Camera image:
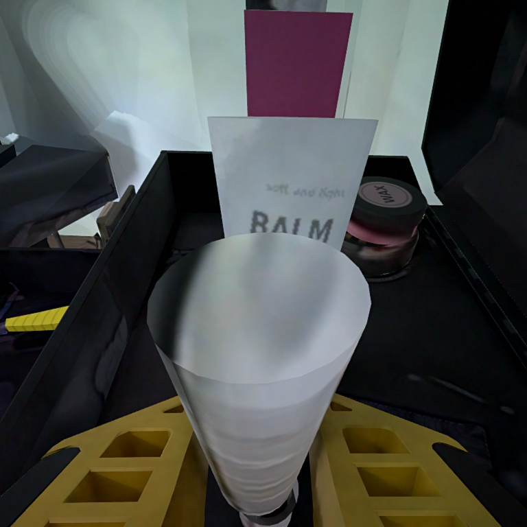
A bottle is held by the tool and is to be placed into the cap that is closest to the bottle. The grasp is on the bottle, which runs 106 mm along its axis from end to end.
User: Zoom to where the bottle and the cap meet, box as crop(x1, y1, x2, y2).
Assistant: crop(180, 370, 330, 520)
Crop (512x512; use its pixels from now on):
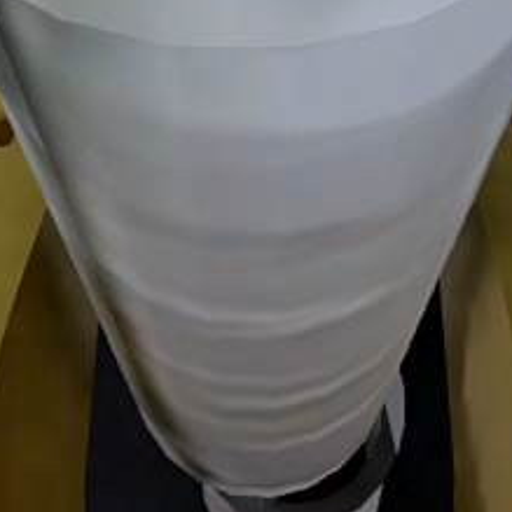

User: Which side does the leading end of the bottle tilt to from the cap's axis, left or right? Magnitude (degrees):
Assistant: 0.4° left

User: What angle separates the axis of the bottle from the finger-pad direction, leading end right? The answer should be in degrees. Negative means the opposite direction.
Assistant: -1.5

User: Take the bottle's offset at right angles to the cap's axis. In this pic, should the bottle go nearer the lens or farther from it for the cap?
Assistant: Farther

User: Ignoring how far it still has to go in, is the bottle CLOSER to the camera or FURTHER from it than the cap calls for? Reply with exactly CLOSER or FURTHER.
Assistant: CLOSER

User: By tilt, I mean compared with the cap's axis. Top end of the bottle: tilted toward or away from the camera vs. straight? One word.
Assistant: toward

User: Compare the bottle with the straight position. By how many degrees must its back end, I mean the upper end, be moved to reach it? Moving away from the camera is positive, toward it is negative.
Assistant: +3.6°

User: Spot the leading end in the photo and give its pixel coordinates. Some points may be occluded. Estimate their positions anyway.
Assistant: (258, 407)

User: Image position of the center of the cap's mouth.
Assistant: (295, 398)

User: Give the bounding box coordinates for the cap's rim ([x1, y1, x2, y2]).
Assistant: [208, 305, 382, 501]

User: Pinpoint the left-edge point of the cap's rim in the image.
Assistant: (207, 393)

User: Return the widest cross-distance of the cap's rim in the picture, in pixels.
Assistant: 199

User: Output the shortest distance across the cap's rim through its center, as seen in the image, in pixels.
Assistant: 174

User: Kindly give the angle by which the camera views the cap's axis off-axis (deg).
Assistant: 17.1

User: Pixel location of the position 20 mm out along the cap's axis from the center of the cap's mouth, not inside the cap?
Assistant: (300, 326)

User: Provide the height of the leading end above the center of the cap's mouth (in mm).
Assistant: 3

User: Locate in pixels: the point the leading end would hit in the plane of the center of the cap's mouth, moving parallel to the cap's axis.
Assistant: (257, 416)

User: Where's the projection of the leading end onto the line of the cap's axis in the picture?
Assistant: (295, 388)
